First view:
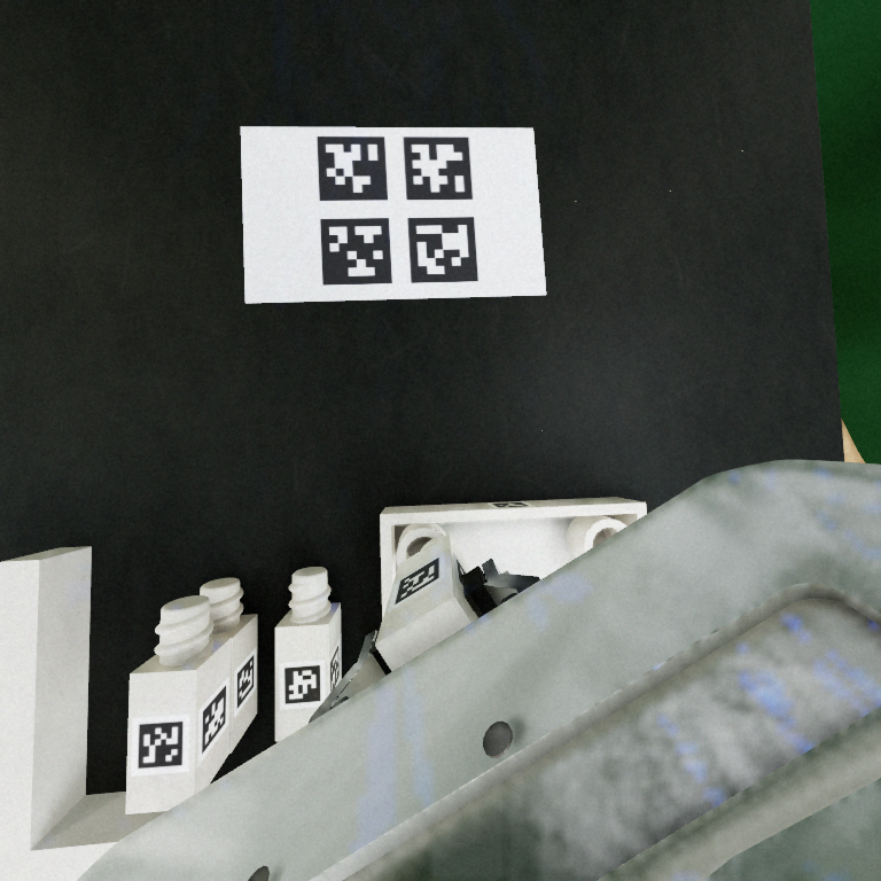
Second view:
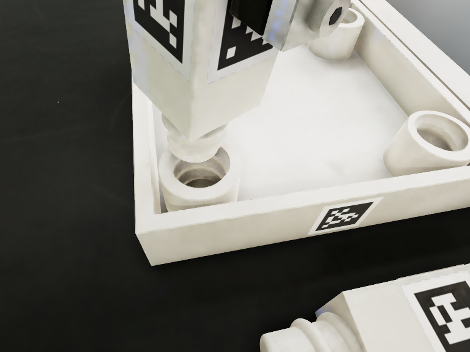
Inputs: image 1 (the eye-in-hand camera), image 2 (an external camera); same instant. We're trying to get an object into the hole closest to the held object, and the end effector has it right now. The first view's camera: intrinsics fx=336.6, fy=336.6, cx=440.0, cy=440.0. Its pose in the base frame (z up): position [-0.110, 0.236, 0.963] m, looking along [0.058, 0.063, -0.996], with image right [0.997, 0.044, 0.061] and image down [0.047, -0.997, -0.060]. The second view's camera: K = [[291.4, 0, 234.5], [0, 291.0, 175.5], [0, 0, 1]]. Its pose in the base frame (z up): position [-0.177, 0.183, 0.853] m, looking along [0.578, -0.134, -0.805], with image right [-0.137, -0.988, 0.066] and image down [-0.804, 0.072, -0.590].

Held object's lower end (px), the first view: [439, 554]
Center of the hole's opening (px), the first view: [426, 556]
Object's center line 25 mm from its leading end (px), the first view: [439, 573]
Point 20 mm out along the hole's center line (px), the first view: [426, 567]
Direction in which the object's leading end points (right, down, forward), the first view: [0.00, -0.05, 1.00]
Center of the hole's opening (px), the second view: [200, 162]
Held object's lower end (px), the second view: [193, 143]
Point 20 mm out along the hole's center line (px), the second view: [198, 125]
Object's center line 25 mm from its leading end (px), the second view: [198, 95]
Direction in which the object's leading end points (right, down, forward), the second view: [-0.18, 0.55, 0.82]
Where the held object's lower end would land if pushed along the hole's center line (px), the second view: [193, 148]
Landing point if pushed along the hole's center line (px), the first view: [439, 552]
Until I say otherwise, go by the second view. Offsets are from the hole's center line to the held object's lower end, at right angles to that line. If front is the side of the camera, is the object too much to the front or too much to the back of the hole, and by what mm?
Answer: Too much to the back, 8 mm.
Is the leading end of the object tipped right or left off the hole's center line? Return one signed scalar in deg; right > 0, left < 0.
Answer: -6
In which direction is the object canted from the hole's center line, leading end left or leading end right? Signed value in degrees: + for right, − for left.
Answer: -6
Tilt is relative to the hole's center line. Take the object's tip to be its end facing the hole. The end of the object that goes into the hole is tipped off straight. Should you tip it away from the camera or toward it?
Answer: toward
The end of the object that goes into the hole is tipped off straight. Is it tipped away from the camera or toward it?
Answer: away
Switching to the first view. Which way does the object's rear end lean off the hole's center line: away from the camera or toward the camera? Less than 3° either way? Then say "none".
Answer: Away
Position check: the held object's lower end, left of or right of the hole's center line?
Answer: Right
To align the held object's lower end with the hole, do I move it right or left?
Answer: Left
